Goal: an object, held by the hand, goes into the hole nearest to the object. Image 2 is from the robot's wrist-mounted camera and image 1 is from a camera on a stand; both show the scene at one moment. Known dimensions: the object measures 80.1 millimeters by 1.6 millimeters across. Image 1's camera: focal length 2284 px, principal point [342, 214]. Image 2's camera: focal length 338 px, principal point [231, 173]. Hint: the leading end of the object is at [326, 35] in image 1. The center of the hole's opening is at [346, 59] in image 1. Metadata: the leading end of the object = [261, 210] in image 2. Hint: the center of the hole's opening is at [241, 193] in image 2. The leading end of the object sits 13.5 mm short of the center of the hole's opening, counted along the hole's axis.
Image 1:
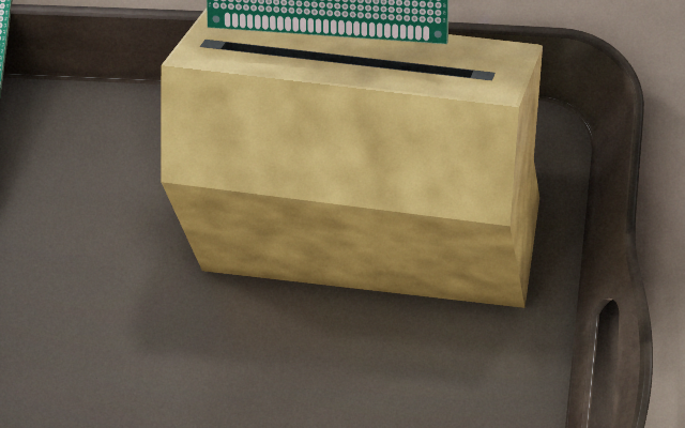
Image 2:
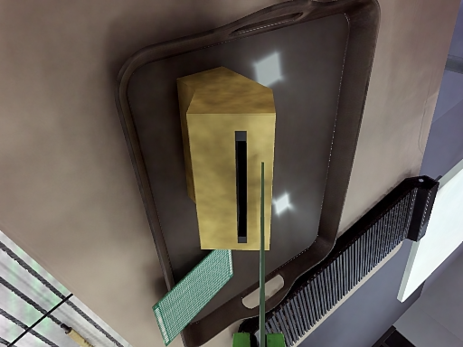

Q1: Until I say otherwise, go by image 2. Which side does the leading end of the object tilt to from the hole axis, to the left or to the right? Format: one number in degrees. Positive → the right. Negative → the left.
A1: 1.5
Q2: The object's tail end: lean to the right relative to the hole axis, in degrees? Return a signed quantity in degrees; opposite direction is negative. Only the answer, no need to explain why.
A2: -1.5
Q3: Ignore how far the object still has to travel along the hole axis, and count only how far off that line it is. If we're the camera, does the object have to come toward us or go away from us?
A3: toward us
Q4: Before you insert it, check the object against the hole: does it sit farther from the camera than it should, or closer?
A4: Farther
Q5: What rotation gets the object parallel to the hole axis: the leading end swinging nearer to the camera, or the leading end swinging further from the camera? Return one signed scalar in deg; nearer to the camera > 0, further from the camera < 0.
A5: -2.5
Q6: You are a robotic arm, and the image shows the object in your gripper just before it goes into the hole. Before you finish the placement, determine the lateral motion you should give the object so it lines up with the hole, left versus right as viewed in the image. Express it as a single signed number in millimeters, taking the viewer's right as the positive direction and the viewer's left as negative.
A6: -14 mm
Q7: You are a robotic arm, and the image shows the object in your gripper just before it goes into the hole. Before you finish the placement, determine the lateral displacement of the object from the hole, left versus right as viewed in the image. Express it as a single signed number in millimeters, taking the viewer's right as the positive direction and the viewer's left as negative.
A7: +14 mm
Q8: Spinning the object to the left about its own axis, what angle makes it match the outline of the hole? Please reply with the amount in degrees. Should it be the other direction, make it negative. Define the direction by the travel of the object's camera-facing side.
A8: -0.4
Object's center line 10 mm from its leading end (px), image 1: [326, 6]
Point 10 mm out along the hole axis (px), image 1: [347, 31]
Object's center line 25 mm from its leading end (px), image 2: [261, 236]
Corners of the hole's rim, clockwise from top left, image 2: [235, 141], [245, 141], [246, 236], [238, 236]
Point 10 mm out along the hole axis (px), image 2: [241, 202]
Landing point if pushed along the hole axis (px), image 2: [261, 198]
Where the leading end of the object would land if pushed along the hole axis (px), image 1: [325, 73]
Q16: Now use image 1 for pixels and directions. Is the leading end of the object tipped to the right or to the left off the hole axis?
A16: Right
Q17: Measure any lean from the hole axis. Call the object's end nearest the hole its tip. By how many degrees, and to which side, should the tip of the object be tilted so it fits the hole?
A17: 2.2° to the left
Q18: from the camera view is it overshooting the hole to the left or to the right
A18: to the left
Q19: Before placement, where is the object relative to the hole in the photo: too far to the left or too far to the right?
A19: It's too far to the left.
